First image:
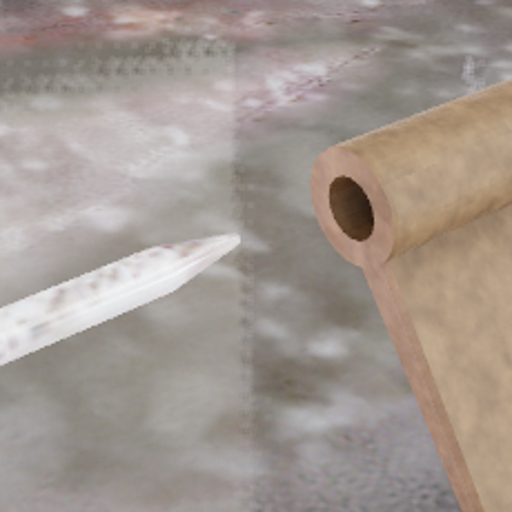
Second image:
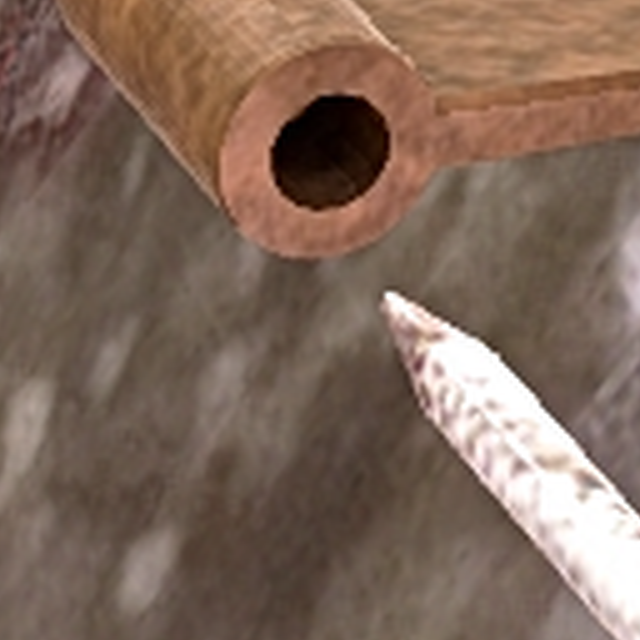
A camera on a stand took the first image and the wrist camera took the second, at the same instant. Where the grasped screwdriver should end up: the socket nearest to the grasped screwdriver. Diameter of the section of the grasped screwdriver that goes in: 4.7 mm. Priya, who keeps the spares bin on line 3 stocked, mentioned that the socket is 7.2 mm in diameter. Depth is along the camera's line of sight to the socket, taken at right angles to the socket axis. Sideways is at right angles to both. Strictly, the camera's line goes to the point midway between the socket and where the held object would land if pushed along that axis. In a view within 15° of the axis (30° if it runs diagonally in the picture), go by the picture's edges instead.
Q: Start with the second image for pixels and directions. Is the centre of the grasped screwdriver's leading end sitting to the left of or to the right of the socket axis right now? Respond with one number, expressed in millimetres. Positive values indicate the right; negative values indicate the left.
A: -3.1
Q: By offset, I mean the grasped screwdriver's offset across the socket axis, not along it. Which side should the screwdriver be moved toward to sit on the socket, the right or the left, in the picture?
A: right
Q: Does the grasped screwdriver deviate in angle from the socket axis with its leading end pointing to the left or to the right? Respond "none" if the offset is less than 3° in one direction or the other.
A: none
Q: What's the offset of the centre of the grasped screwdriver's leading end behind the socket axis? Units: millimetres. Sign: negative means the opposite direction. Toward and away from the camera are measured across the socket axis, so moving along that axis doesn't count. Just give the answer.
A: +1.5
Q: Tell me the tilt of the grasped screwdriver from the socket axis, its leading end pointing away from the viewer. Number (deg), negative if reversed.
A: -1
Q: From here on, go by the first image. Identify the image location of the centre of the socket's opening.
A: (351, 209)
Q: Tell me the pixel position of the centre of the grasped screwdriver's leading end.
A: (236, 238)
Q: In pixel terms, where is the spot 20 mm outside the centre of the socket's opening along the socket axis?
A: (192, 275)
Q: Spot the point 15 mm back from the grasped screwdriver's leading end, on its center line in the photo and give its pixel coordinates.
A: (107, 291)
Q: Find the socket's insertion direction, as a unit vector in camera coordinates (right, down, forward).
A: [0.70, -0.35, 0.62]
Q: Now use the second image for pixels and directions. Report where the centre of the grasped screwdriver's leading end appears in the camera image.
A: (391, 303)
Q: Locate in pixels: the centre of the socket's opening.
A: (330, 152)
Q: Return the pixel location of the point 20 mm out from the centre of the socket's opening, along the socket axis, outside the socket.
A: (478, 315)
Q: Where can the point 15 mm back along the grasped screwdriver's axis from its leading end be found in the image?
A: (507, 440)
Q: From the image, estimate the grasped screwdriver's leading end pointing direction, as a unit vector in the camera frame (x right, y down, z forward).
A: [-0.51, -0.52, 0.69]
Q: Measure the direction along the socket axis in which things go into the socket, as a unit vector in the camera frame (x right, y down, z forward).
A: [-0.51, -0.51, 0.70]
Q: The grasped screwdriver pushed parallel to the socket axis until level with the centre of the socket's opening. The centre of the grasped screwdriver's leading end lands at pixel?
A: (304, 204)
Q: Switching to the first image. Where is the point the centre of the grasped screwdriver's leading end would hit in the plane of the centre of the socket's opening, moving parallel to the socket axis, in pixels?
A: (330, 200)
